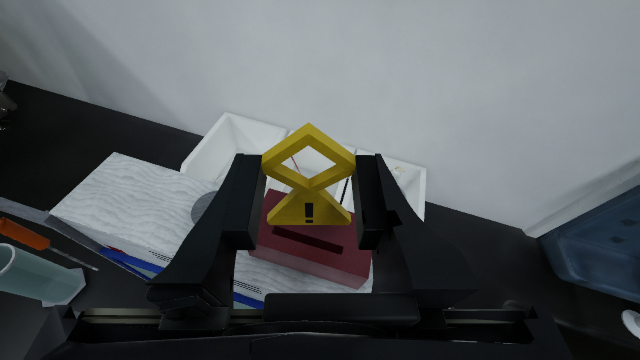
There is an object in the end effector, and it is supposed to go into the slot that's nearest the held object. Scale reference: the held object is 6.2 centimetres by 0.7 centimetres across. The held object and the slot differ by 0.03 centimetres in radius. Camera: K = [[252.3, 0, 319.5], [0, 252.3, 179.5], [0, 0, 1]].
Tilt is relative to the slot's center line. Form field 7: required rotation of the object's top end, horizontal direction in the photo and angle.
Right, 3.3°

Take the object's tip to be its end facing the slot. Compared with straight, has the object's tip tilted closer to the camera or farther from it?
Farther from the camera.

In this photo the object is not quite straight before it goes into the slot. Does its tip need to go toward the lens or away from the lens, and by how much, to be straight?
Toward the lens, 2.9°

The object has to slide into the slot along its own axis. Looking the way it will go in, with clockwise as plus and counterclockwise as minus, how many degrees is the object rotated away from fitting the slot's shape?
-16.4°

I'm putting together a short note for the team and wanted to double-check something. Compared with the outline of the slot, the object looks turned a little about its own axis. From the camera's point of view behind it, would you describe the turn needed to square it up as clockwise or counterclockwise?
Clockwise

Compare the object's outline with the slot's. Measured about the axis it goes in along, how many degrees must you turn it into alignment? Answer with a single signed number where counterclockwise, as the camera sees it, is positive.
-16.4 degrees

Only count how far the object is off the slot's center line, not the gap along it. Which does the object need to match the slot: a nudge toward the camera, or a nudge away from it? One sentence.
It needs a nudge toward the camera.

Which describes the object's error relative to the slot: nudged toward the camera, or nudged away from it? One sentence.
It's nudged away from the camera.

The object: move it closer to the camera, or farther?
Closer
